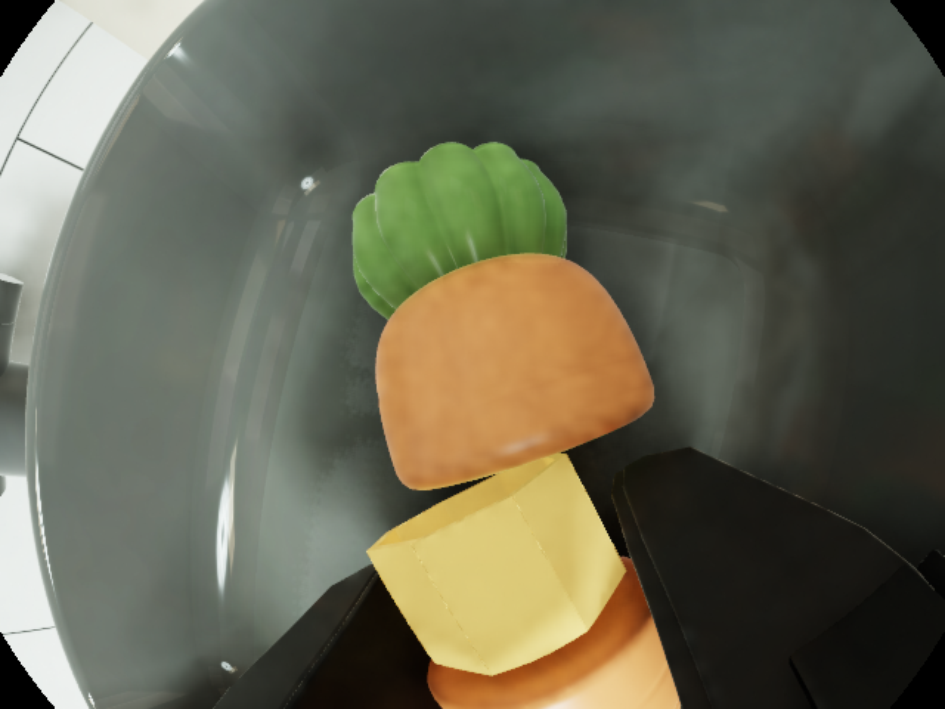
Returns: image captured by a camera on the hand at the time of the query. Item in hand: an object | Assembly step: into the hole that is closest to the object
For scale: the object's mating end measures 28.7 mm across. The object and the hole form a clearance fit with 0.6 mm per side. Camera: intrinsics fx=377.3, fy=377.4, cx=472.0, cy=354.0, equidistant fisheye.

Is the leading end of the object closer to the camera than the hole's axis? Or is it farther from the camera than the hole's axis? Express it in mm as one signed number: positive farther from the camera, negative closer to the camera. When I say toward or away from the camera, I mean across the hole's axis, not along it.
1.6
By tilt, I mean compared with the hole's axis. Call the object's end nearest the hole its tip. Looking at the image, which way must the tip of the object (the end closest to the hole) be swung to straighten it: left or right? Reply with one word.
right
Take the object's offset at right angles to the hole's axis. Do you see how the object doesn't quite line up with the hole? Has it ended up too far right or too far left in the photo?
It's ended up too far left.
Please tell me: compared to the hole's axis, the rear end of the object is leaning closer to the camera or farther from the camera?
farther
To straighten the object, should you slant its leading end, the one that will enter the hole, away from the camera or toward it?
away
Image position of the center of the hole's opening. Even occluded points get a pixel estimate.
[532, 453]
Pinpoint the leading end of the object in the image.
[466, 499]
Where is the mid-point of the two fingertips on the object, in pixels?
[524, 569]
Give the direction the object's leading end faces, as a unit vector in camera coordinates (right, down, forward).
[-0.46, -0.86, 0.22]
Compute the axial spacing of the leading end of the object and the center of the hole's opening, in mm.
3.3 mm
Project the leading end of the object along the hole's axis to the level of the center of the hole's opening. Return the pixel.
[458, 477]
